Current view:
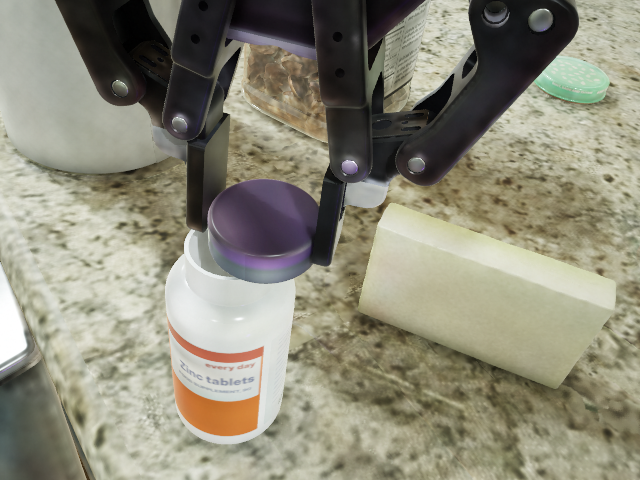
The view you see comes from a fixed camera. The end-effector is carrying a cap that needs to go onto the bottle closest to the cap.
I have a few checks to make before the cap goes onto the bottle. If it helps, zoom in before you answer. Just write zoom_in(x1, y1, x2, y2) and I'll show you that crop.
zoom_in(160, 160, 400, 400)
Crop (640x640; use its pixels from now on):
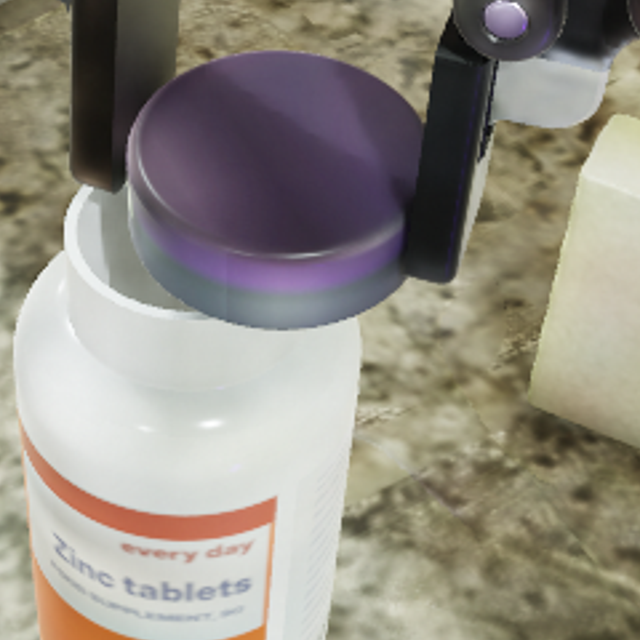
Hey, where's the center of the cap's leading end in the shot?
(279,218)
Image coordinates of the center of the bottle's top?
(192,228)
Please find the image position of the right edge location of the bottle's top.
(319,233)
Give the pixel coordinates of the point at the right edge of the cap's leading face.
(426,223)
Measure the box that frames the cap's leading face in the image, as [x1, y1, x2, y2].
[130, 119, 426, 332]
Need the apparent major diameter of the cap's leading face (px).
297 px
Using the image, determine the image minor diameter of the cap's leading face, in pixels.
213 px
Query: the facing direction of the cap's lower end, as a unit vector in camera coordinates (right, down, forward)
[-0.10, 0.69, 0.71]
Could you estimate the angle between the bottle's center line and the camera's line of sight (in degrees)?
46°
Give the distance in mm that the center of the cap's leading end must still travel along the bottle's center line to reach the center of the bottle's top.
5 mm
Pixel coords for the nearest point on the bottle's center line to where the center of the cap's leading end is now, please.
(192,203)
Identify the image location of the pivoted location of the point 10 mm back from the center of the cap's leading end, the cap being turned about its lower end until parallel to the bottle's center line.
(283,163)
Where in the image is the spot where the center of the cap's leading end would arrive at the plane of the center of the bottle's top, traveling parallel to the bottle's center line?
(277,244)
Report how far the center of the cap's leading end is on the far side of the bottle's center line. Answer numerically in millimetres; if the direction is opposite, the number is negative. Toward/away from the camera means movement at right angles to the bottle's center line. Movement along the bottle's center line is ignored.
-2
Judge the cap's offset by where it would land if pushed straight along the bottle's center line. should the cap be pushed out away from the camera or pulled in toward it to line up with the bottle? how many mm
pushed out away from the camera, 2 mm
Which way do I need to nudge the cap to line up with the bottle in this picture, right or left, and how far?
Left, 12 mm
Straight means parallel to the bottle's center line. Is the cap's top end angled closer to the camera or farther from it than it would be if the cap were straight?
It's angled closer to the camera.
